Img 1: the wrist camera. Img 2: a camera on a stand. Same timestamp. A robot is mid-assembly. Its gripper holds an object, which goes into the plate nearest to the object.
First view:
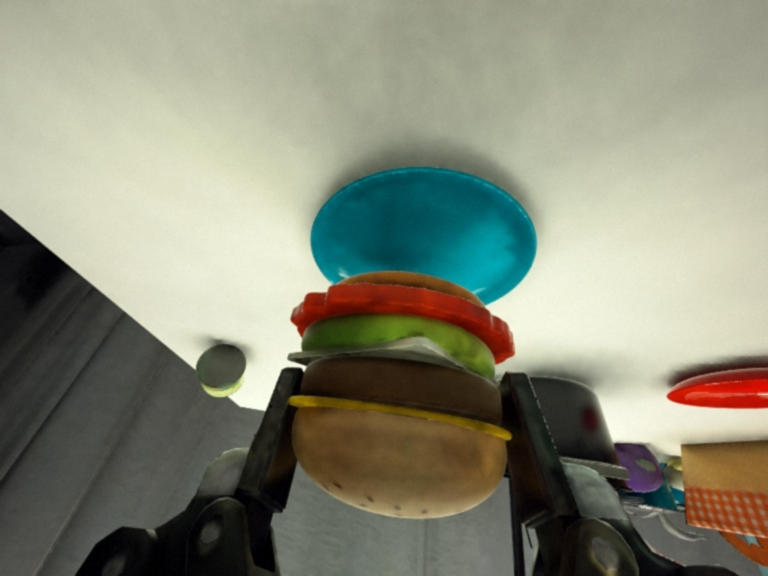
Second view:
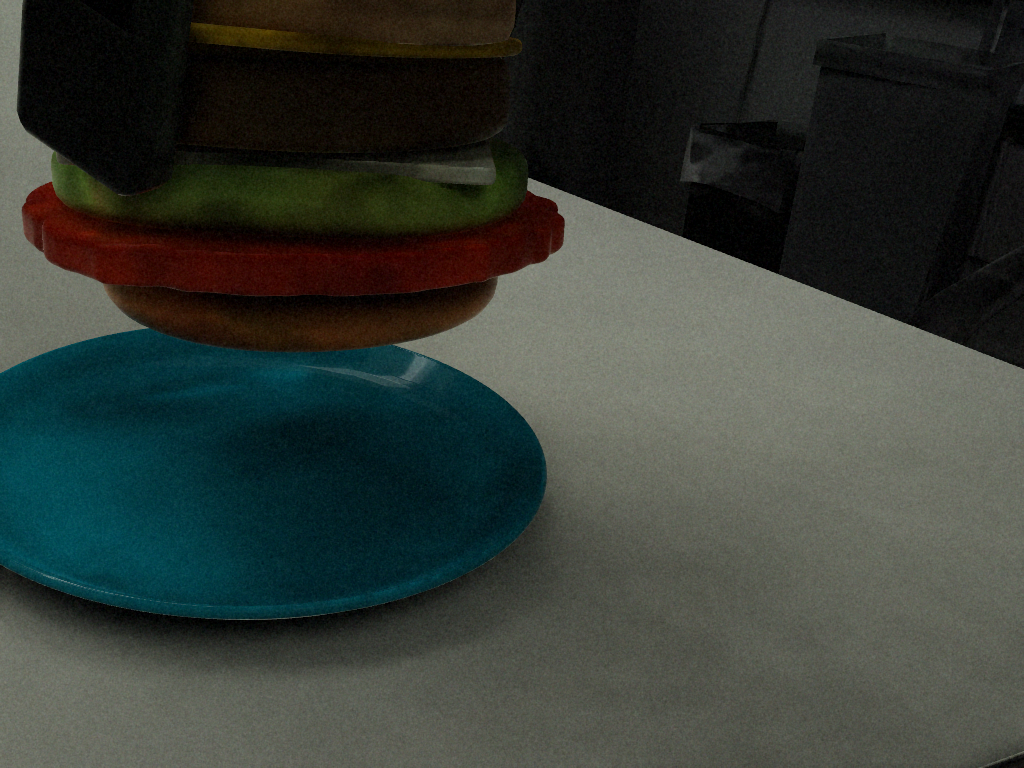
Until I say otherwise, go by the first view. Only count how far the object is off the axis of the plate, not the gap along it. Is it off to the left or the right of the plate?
left
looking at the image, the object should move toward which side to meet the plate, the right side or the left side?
the right side
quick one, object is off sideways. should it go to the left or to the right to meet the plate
to the right
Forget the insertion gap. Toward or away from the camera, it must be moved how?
Away from the camera
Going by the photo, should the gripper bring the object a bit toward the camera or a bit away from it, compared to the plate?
A bit away from the camera, 4 mm.
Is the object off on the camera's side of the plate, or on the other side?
the camera's side
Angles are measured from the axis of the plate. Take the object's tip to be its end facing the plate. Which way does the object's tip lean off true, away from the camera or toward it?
Toward
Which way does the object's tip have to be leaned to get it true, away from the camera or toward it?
Away
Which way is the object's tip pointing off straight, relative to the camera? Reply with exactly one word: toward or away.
toward
